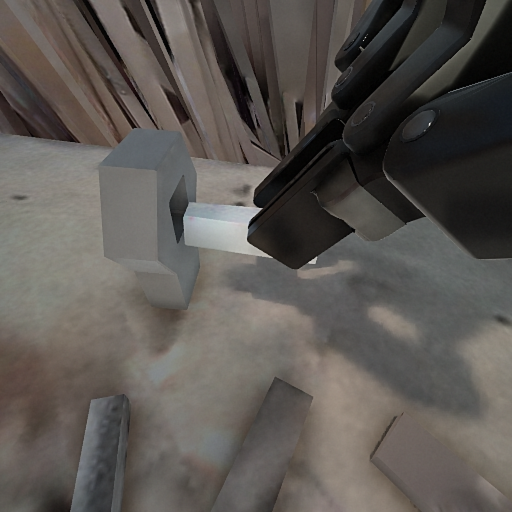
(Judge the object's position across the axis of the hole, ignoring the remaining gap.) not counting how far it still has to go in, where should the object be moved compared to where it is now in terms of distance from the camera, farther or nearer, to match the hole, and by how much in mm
nearer, 4 mm

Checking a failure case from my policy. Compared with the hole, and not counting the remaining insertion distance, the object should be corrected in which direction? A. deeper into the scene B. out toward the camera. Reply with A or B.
B

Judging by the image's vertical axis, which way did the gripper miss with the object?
Down
